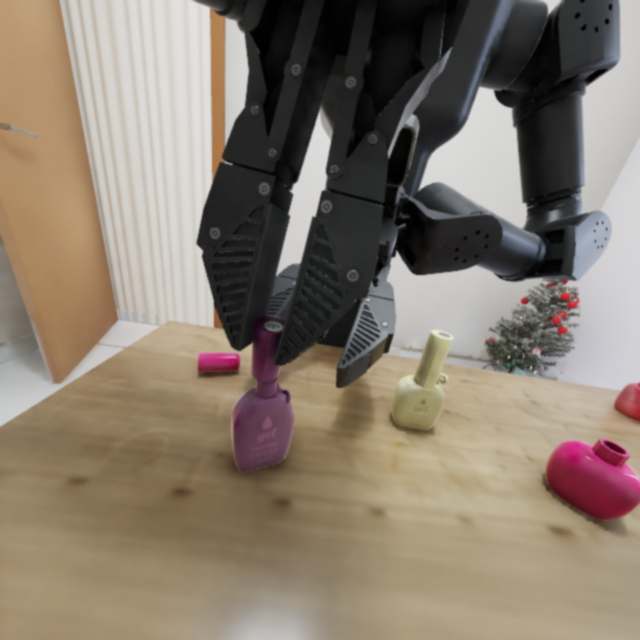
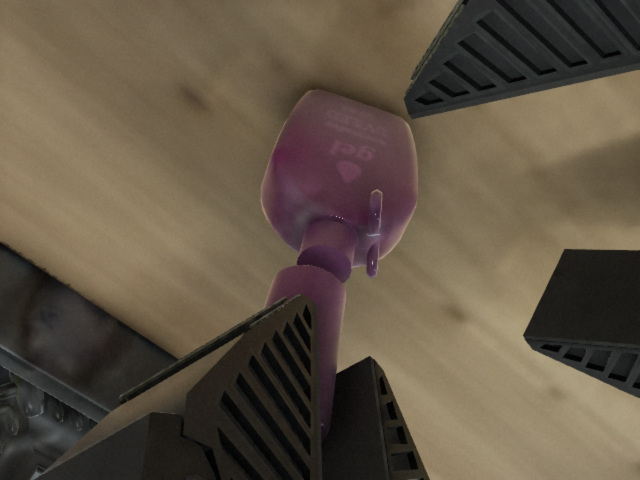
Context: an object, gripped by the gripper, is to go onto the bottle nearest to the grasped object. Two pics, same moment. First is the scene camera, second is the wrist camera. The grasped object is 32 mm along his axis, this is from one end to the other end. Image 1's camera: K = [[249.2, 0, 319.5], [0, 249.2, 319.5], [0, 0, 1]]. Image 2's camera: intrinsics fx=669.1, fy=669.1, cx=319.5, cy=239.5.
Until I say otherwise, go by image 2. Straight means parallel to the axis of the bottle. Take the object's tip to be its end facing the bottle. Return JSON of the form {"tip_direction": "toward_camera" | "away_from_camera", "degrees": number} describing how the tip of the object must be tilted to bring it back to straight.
{"tip_direction": "away_from_camera", "degrees": 9.0}

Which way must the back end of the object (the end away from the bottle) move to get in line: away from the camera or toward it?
Toward it

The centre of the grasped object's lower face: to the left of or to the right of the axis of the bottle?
left

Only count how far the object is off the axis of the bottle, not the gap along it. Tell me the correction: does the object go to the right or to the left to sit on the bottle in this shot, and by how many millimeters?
To the right, 2 millimeters

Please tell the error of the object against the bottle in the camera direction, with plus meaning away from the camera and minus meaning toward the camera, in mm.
+2 mm

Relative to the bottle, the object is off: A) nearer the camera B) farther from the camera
B
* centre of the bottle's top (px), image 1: x=266, y=378
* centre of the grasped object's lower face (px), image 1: x=265, y=372
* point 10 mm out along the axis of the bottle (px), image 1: x=268, y=363
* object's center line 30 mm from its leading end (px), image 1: x=272, y=326
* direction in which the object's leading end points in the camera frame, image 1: [-0.22, 0.84, 0.50]
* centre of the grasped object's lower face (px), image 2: x=309, y=288
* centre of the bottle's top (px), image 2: x=324, y=267
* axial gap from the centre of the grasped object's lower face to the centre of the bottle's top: 6 mm
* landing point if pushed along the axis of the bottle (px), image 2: x=313, y=270
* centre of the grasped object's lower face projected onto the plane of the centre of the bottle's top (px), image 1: x=264, y=380
